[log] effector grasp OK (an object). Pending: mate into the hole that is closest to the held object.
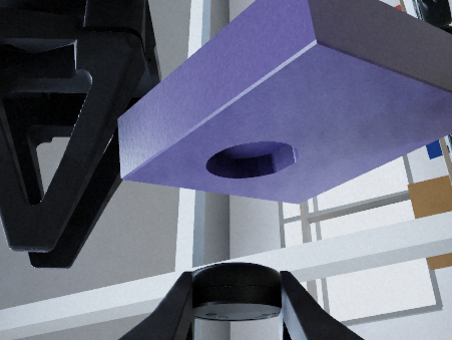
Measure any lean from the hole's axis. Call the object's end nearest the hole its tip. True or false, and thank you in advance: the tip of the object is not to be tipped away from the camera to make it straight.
True
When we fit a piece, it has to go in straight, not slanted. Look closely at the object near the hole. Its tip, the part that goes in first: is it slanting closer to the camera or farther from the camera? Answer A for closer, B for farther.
B
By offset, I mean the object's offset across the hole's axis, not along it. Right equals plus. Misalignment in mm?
-10 mm
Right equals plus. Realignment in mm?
10 mm
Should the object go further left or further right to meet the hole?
right
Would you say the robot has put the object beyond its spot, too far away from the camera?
No
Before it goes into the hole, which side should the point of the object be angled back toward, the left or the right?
It should be angled back toward the left.
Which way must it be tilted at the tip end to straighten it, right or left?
left
